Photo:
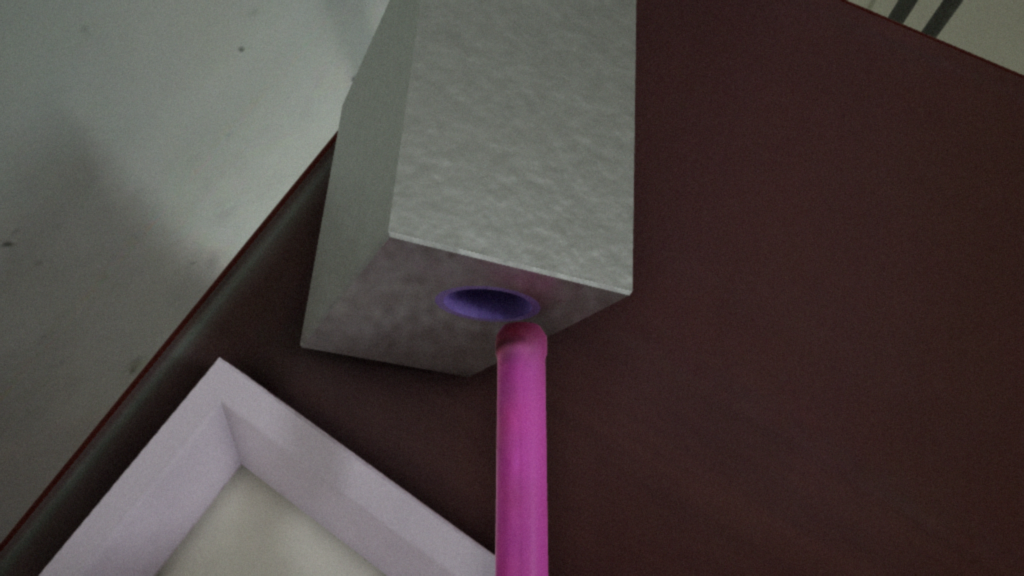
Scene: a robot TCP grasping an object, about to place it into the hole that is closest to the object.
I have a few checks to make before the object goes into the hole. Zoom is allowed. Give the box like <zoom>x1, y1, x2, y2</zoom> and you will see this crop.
<zoom>340, 220, 670, 550</zoom>
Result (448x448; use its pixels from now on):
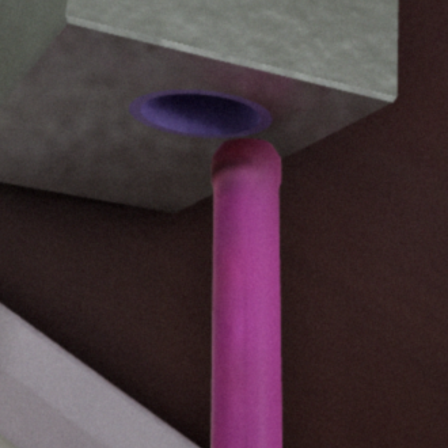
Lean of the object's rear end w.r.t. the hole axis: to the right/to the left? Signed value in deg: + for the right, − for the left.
3.8
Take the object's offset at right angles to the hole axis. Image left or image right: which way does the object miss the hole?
Image right
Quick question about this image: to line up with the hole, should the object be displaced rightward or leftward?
It should be displaced leftward.
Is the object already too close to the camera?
No
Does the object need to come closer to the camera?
Yes.
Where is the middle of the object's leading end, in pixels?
(246, 146)
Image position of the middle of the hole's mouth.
(200, 115)
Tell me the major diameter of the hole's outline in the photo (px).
120 px
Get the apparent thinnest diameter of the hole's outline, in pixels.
40 px
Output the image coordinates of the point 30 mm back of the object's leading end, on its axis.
(246, 428)
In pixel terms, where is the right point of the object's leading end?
(280, 147)
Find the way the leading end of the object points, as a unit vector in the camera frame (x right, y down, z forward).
[0.00, -0.93, 0.36]
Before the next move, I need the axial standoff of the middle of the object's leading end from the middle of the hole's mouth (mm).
3.0 mm
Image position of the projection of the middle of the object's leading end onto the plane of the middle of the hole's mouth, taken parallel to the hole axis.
(247, 121)
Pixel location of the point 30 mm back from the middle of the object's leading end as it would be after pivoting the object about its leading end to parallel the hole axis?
(226, 428)
